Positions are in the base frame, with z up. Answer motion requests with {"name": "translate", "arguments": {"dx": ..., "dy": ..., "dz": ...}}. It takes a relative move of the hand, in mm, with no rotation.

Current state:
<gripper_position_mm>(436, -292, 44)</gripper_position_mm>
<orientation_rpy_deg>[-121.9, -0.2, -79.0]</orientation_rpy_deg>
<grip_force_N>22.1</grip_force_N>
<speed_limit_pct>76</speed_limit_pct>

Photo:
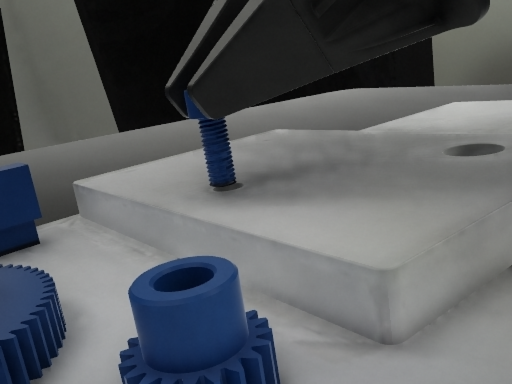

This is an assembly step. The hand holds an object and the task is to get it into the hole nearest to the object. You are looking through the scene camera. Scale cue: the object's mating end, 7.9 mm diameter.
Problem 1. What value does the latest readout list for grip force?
22.1 N
